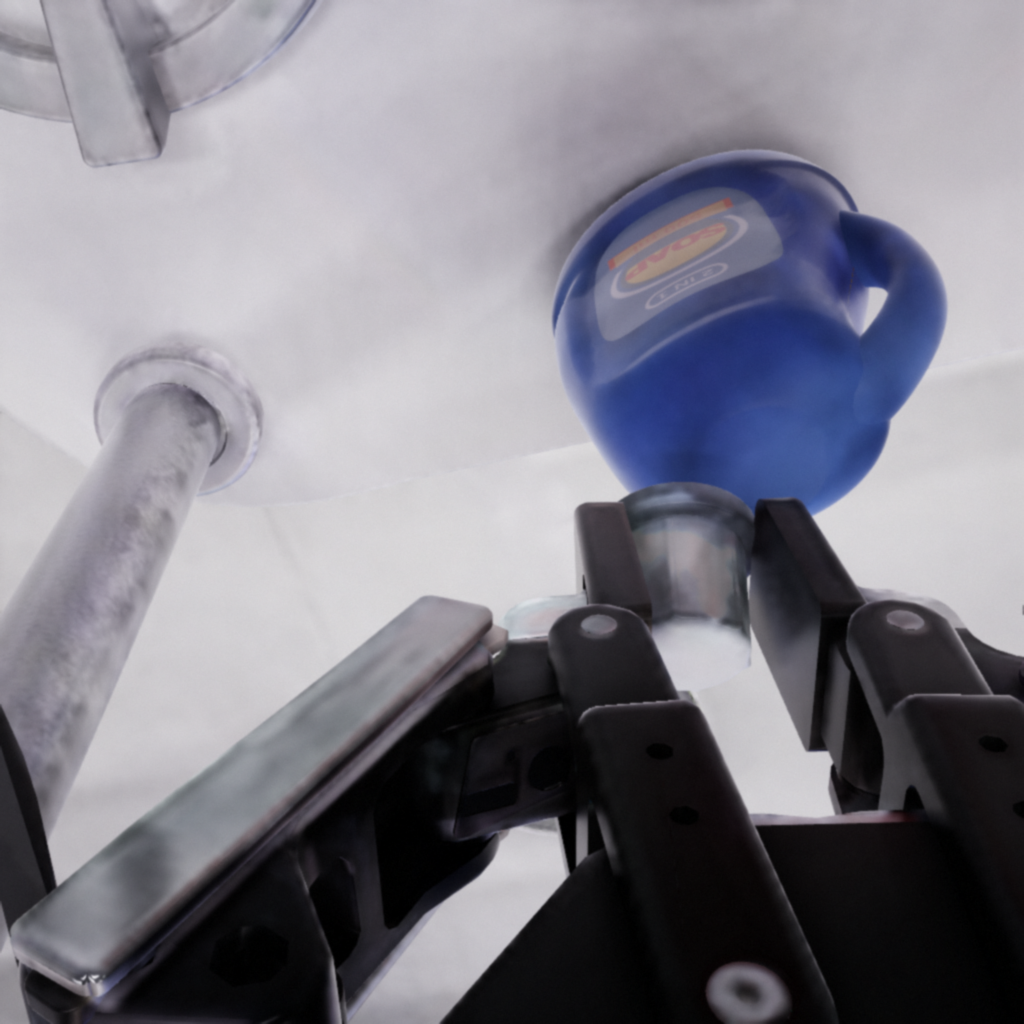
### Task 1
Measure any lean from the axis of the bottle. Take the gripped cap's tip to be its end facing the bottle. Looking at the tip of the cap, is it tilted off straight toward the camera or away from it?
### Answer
Toward
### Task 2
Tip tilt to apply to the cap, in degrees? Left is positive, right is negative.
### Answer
+7°
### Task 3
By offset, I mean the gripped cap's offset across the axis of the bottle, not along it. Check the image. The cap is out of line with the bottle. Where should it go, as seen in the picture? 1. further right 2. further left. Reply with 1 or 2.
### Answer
1
